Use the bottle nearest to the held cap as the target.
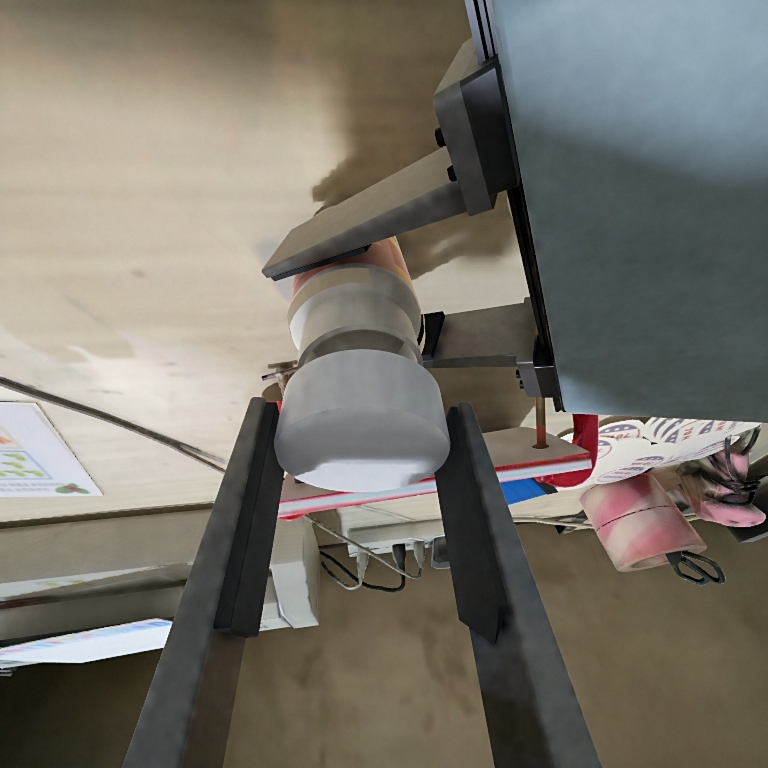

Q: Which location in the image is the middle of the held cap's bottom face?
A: [363, 406]

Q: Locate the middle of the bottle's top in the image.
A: [361, 376]

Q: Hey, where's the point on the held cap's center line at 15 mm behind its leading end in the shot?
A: [363, 444]

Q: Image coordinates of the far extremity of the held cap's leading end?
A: [368, 445]

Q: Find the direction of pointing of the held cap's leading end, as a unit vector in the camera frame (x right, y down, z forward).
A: [-0.04, -0.75, 0.66]

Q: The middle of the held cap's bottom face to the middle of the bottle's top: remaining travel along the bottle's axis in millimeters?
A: 13.9 mm

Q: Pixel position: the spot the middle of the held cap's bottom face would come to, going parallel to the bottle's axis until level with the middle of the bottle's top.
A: [360, 377]

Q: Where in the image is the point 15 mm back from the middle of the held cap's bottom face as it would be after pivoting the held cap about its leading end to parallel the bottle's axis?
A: [367, 443]

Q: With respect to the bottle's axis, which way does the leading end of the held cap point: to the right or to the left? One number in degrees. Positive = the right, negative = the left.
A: 5

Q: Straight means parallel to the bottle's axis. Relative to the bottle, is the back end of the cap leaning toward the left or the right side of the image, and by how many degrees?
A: Toward the left side, 5 degrees

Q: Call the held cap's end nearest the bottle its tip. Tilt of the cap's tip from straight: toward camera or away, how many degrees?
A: Toward, 3°

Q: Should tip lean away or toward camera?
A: away

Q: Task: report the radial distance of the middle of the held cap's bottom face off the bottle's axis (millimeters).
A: 0.7 mm
